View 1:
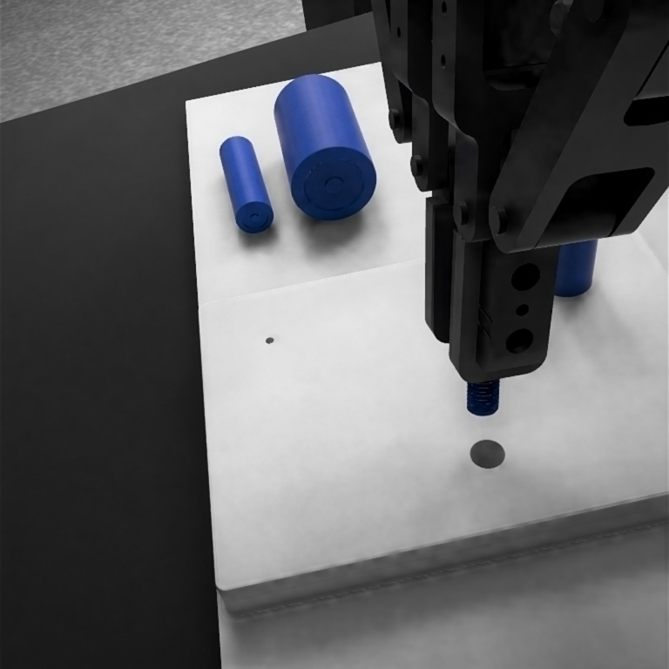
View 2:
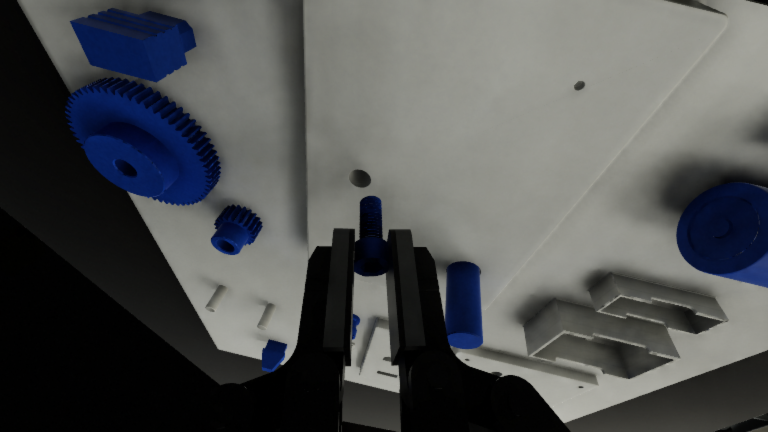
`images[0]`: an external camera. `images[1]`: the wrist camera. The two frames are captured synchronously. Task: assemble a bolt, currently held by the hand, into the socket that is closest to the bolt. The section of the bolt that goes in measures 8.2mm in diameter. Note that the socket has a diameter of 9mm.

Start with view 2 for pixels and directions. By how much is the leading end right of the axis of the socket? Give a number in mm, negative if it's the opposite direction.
6.9

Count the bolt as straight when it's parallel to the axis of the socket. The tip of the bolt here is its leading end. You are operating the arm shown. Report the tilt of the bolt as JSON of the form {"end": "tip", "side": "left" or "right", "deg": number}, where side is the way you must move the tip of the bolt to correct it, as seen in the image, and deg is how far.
{"end": "tip", "side": "right", "deg": 13}

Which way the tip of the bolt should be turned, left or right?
It should be turned to the right.

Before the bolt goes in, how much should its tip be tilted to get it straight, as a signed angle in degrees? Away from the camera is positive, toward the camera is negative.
+3°

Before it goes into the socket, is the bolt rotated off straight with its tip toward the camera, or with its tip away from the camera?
It's rotated with its tip toward the camera.

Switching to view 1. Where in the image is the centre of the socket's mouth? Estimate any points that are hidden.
(487, 453)

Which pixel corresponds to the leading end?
(482, 407)

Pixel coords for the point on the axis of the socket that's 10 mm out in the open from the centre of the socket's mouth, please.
(488, 431)

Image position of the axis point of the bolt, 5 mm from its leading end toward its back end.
(483, 392)

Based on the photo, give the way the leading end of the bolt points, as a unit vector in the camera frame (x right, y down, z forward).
[0.08, 0.84, 0.54]

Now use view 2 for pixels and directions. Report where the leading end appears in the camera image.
(370, 202)

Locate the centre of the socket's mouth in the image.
(359, 178)

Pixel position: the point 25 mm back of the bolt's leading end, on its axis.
(371, 259)

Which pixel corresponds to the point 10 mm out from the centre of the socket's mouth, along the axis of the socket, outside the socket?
(353, 195)

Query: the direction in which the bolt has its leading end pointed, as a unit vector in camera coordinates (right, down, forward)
[-0.04, -0.78, 0.62]

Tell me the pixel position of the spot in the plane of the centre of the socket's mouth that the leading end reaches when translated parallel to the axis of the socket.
(376, 184)

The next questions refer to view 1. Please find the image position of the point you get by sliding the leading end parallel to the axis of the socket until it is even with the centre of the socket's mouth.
(482, 432)

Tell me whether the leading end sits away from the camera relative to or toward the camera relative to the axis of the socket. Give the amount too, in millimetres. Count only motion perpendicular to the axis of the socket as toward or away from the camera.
Away, 6.8 mm

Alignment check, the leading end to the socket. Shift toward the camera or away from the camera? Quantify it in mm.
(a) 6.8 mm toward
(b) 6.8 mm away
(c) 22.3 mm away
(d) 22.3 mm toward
a
